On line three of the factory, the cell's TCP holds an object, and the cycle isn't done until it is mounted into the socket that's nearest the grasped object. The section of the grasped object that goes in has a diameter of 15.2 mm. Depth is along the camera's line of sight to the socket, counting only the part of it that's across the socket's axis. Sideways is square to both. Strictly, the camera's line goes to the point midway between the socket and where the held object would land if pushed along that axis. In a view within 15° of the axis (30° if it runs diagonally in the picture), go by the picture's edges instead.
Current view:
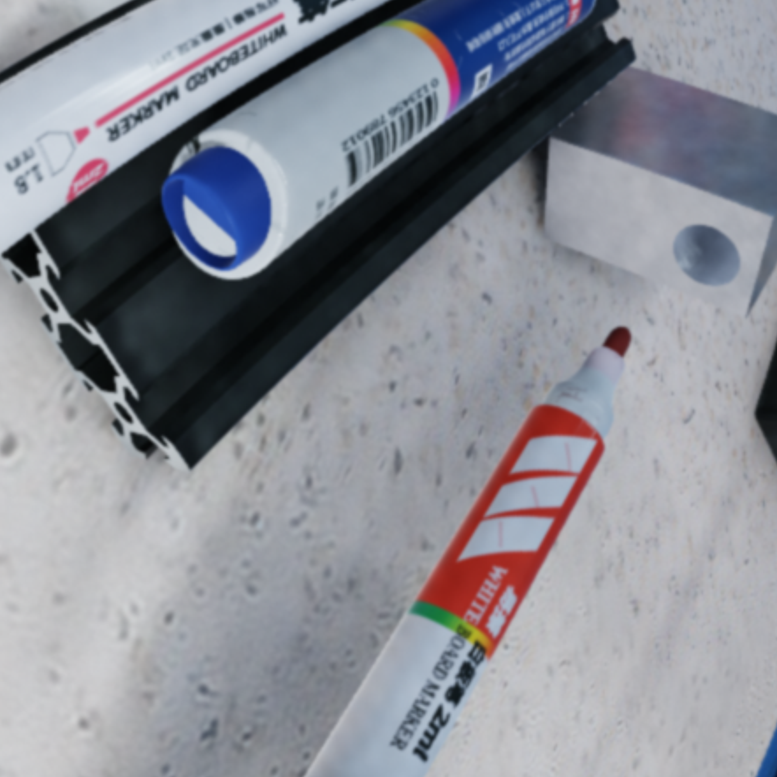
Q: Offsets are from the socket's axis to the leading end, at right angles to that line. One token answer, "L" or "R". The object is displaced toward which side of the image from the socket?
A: L

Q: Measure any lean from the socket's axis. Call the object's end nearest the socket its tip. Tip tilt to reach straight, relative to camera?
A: 7° away from the camera.

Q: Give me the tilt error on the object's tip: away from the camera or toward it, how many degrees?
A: Toward the camera, 7°

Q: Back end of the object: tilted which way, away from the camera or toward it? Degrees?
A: Away from the camera, 7°

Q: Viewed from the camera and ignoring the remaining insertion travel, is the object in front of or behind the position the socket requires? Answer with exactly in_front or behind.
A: in_front

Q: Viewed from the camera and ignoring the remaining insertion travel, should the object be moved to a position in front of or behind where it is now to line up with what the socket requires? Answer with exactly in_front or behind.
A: behind

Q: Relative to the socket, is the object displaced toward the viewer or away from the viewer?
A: Toward the viewer

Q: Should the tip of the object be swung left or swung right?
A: It should be swung right.
